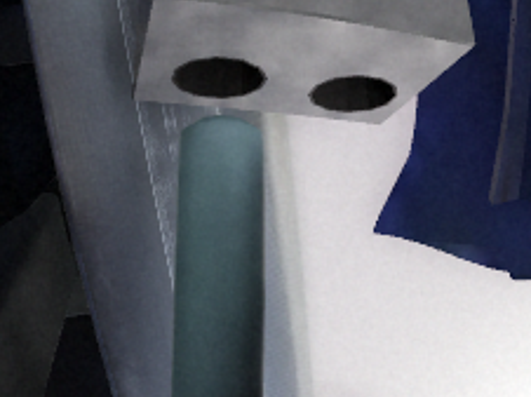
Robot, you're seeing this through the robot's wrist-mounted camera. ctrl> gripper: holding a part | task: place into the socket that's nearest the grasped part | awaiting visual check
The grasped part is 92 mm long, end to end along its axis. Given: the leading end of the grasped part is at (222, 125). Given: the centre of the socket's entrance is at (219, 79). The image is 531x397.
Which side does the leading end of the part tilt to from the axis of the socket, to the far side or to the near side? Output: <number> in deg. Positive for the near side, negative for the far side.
0
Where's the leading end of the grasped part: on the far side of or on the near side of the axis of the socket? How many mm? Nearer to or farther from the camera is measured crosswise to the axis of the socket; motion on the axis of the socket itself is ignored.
4.8 mm to the near side
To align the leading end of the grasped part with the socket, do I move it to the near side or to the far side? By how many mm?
4.8 mm to the far side
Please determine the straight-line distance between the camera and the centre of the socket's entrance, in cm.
14.2 cm
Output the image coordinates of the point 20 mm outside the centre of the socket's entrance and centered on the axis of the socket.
(218, 163)
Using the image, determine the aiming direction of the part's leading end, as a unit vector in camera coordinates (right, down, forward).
[0.02, -0.97, 0.23]
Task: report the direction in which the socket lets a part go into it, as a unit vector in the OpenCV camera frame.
[0.01, -0.97, 0.23]
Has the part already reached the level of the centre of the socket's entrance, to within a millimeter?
No
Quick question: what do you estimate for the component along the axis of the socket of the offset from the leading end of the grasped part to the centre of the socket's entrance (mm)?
13.2
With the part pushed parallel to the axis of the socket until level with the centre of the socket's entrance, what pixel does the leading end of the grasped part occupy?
(222, 69)
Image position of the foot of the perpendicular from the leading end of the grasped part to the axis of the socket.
(218, 133)
